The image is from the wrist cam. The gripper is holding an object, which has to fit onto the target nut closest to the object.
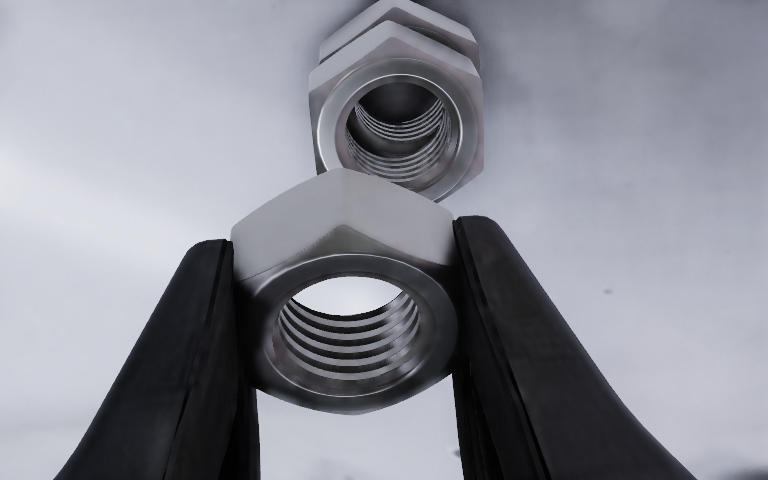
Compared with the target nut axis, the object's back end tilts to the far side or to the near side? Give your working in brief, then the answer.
Leading end at (345, 260)
10 mm back along its center line: (349, 323)
If it were straight, that would be at (346, 307)
The difference has a component of 17.9 px to the far side
At about 8.5 px/mm, that's 17.9 / 8.5 = 2.1 mm
Its back end leans asin(2.1 / 10) = 12° that way, so its leading end points to the near side
Answer: far side
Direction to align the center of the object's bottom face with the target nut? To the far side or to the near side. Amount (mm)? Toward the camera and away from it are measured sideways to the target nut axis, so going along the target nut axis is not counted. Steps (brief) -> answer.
Leading end at (345, 260), target nut at (397, 136)
Gap along the axis ≈ 27.6 mm
Pushed straight on, it lands at (342, 167)
Its miss has a component of 25.4 px to the far side
Scale that way ≈ 6.87 px/mm
Offset = 25.4 / 6.87 = 3.7 mm
Answer: near side, 3.7 mm
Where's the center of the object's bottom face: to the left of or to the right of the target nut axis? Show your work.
Leading end at (345, 260), target nut at (397, 136)
Gap along the axis ≈ 27.6 mm
Pushed straight on, it lands at (342, 167)
Its miss has a component of 57.6 px left
Scale that way ≈ 7.32 px/mm
Offset = 57.6 / 7.32 = 7.9 mm
Answer: left
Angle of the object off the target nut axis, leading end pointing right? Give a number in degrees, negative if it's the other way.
0
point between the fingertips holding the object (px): (347, 281)
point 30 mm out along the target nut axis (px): (415, 233)
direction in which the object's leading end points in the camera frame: [-0.07, -0.62, 0.78]
